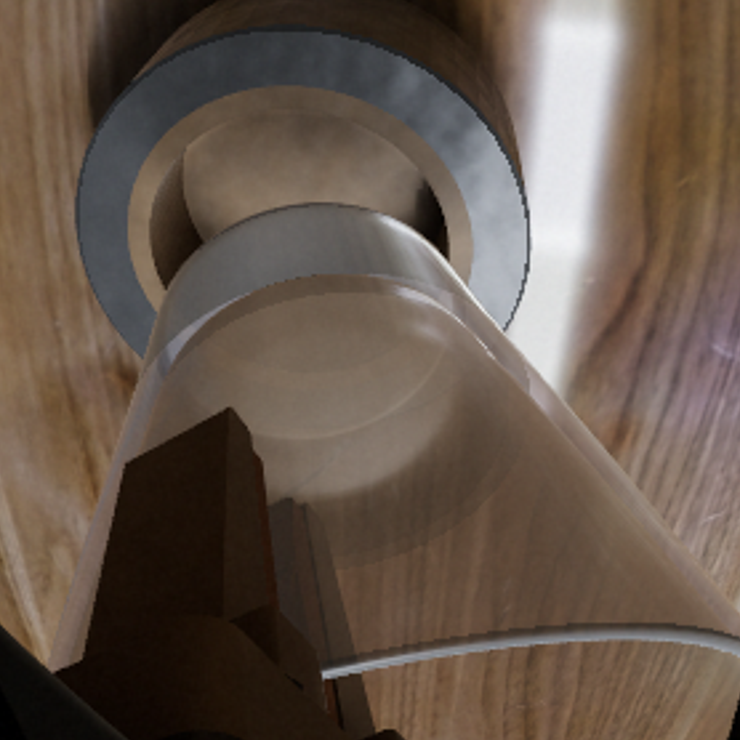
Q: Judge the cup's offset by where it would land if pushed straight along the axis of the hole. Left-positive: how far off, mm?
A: -6.9 mm

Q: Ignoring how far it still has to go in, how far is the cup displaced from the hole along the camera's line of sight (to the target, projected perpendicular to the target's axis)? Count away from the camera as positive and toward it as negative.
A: -6.9 mm

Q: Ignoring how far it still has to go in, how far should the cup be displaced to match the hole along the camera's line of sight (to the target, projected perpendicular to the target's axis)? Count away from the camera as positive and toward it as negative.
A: +6.9 mm

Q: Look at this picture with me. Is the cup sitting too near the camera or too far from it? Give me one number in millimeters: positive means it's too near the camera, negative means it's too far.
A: +6.9 mm

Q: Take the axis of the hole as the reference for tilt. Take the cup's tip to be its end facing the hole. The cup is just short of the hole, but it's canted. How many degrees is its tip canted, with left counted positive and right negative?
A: +14°

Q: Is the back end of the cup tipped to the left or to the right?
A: right

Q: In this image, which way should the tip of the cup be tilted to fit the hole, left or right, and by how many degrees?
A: Right, 14 degrees
